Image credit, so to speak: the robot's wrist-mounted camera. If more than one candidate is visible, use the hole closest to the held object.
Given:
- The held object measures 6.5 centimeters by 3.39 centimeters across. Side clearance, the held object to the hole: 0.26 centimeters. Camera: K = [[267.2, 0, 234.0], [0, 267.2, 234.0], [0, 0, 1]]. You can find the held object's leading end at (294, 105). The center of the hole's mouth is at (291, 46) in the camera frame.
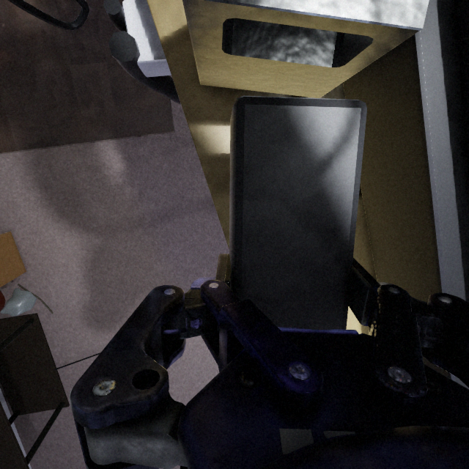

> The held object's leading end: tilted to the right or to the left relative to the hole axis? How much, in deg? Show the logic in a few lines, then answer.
Leading end at (294, 105)
50 mm back along its center line: (289, 201)
If it were straight, that would be at (281, 201)
The difference has a component of 7.7 px to the right
At about 1.82 px/mm, that's 7.7 / 1.82 = 4.2 mm
Its tail end leans asin(4.2 / 50) = 5° that way, so its leading end points to the left
=> left, 5 degrees
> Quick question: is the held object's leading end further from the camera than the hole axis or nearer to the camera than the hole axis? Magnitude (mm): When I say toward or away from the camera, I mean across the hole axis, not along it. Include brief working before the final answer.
Leading end at (294, 105), hole at (291, 46)
Gap along the axis ≈ 27.8 mm
Pushed straight in, it lands at (302, 44)
Its miss has a component of 2.7 px nearer to the camera
Scale that way ≈ 0.92 px/mm
Offset = 2.7 / 0.92 = 2.9 mm
=> nearer, 2.9 mm
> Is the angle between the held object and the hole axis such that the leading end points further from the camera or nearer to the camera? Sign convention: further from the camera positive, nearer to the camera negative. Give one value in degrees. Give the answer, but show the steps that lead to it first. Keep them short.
If it were straight, the held object would be seen about 77° from end-on
It's seen about 75° from end-on
Its tail end leans 77 - 75 = 2° nearer to the camera, so its leading end points further from the camera
=> 2
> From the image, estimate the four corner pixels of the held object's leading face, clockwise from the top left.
(236, 92), (368, 97), (338, 114), (232, 111)
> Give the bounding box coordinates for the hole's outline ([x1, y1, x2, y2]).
[221, 16, 379, 68]
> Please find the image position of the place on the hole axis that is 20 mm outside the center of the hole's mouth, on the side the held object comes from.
(285, 89)
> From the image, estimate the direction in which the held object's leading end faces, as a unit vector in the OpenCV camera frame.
[0.01, -0.98, -0.18]
